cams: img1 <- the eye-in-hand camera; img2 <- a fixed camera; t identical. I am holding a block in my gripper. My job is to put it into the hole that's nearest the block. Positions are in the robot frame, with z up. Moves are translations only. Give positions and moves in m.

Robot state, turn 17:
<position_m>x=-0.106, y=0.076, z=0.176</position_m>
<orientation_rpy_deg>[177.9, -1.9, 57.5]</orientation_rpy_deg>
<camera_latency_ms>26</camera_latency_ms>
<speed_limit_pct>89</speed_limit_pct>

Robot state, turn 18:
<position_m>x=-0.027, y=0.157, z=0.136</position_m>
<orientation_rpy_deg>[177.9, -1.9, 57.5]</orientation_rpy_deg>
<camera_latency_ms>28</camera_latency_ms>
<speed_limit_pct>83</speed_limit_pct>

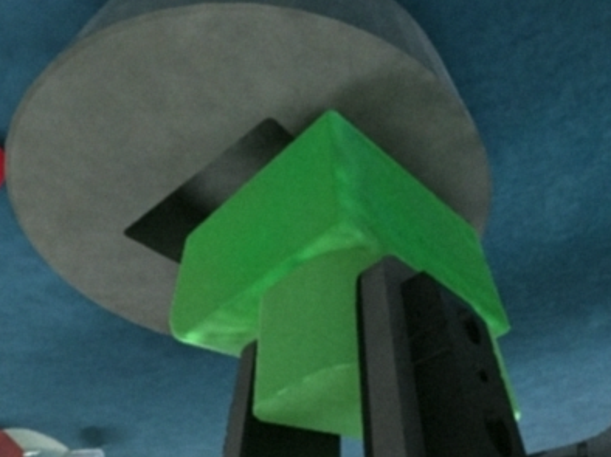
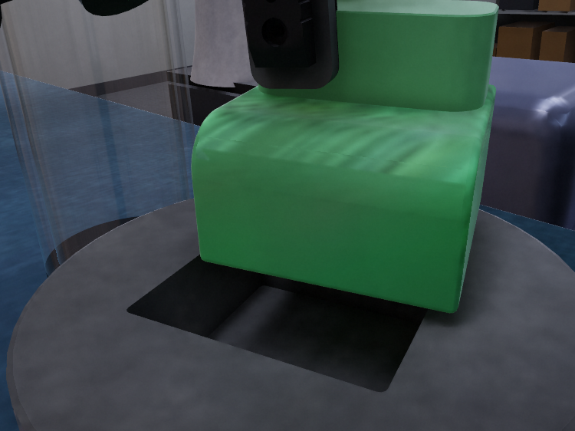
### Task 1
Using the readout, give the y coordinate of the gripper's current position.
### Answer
0.157 m
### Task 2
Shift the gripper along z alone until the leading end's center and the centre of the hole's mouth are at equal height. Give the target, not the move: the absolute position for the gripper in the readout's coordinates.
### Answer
x=-0.027, y=0.157, z=0.130
